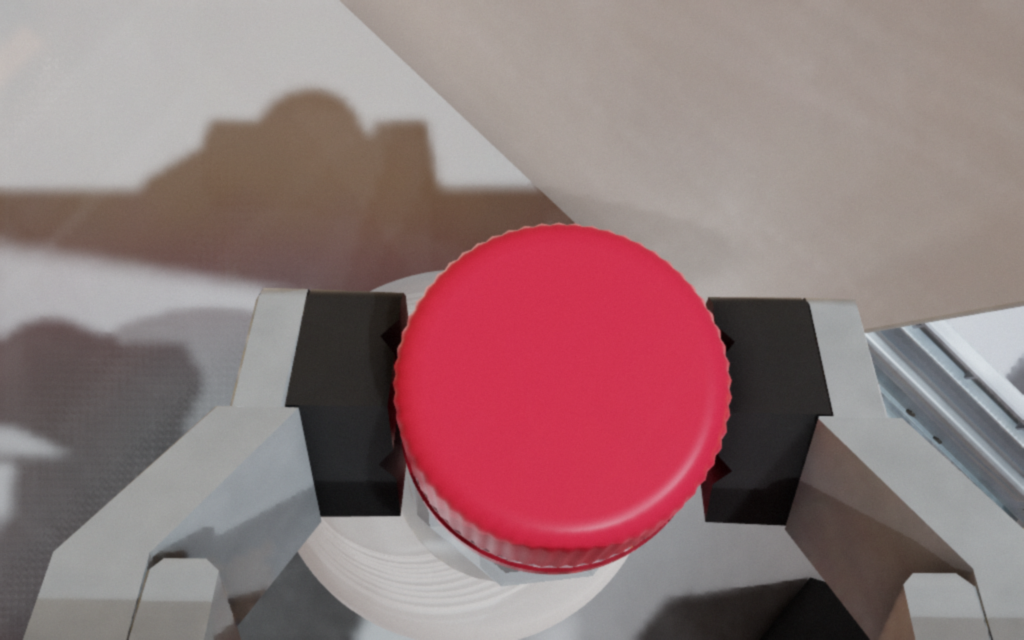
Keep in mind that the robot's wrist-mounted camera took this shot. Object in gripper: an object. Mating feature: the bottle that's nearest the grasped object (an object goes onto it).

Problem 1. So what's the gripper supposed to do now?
Swing the object's back end 8° to the right and 11° toward the bottom of the picture, pivoting on its leading end. Move the object 1 mm to the left and 5 mm toward the bottom of the picture. Then push it straight on.

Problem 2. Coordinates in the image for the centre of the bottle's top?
(537, 468)

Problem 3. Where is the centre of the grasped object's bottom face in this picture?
(551, 422)

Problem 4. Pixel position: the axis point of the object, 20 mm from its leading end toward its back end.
(563, 380)

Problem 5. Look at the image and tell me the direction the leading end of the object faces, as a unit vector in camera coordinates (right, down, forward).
[-0.02, 0.27, 0.96]

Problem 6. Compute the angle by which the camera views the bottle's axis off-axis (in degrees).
10°

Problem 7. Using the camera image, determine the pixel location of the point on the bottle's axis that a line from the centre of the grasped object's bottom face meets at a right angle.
(544, 470)

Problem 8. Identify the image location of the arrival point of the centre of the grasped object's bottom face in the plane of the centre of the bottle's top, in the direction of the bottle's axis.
(543, 423)
